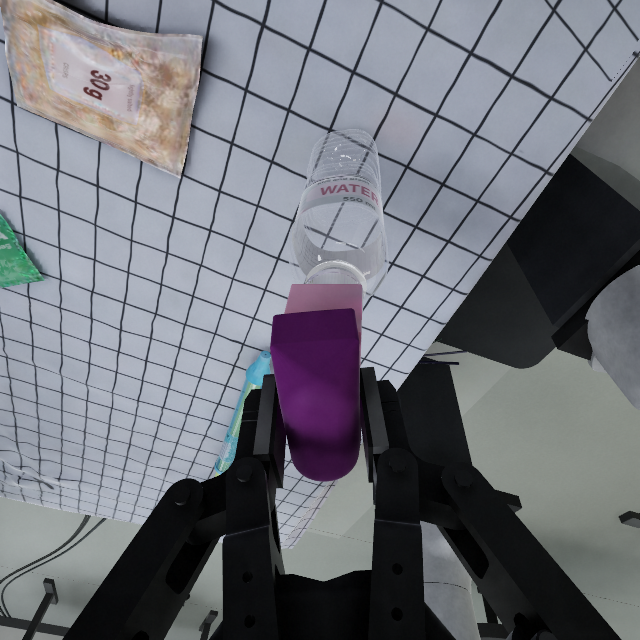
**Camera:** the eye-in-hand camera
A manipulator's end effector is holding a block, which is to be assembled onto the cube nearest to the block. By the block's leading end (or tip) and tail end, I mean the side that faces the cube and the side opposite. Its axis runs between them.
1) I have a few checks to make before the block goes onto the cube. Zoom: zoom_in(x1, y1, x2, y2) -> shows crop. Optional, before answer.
zoom_in(200, 240, 440, 480)
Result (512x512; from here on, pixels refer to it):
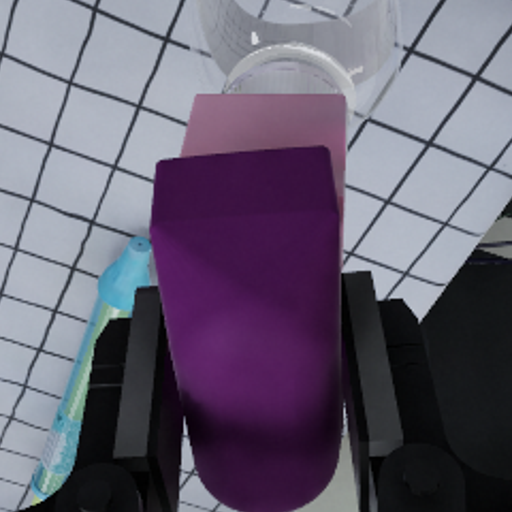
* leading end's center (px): [255, 270]
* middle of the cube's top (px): [259, 262]
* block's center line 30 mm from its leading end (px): [258, 399]
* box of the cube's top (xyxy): [165, 194, 345, 322]
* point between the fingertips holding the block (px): [258, 335]
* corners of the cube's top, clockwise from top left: [165, 194], [345, 197], [342, 322], [184, 318]
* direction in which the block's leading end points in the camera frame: [-0.02, -0.65, 0.76]
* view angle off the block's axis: 47.1 degrees
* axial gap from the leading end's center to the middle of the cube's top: 2.2 mm

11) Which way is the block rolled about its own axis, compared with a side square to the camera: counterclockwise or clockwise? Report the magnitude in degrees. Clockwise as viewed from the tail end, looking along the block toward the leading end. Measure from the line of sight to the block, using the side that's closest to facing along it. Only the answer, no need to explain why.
counterclockwise, 3.3 degrees

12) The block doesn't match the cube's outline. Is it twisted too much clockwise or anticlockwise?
anticlockwise

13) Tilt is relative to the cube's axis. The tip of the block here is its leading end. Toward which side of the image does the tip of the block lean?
Left

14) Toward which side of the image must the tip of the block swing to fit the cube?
Right
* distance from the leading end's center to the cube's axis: 0.7 mm
